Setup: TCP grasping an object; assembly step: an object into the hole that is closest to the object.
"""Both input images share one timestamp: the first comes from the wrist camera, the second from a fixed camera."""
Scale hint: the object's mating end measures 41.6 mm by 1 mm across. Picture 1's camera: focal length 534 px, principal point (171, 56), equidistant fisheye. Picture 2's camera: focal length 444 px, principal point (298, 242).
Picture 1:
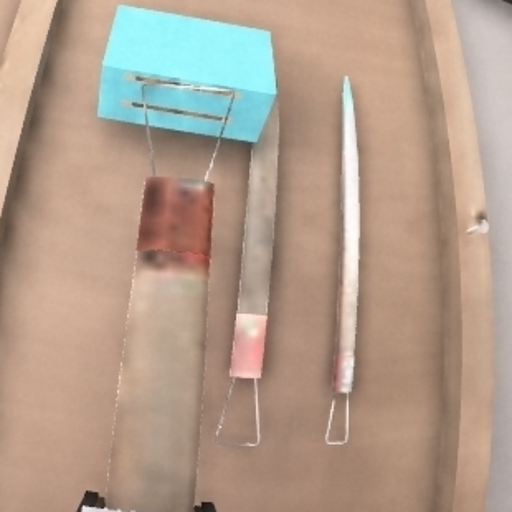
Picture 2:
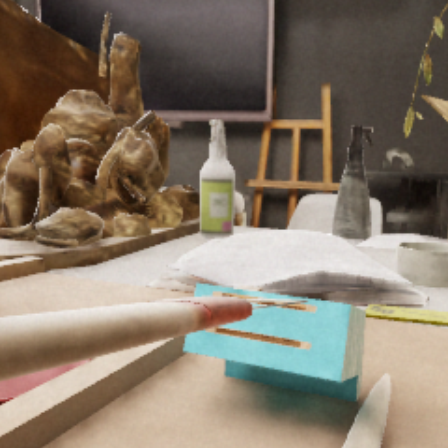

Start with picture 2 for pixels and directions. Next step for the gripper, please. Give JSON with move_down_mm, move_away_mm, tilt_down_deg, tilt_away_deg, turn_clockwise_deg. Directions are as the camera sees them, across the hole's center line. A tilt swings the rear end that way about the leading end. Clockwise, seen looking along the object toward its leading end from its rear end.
{"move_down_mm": 0.9, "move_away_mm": 2.1, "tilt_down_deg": -9, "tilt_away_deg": 2, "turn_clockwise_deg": 7}
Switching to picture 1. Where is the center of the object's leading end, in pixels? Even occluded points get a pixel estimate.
(188, 86)
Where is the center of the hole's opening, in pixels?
(183, 86)
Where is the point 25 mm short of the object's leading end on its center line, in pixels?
(184, 133)
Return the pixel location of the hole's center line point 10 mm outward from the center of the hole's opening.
(182, 101)
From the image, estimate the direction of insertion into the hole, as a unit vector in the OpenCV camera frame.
[0.07, -0.64, 0.77]
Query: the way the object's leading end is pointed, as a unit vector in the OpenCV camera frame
[0.09, -0.75, 0.66]
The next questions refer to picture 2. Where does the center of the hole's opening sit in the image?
(262, 301)
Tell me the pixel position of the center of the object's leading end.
(266, 300)
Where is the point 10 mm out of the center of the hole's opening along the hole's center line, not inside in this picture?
(254, 299)
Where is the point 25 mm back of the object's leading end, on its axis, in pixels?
(245, 304)
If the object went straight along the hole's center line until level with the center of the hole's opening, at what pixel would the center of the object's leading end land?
(267, 300)
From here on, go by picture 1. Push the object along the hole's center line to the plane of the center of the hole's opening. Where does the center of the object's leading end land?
(188, 85)
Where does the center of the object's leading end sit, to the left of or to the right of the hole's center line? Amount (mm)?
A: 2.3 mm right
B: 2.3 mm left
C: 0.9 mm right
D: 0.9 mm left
A
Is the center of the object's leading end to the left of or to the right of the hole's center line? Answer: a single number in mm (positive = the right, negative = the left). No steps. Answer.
2.3
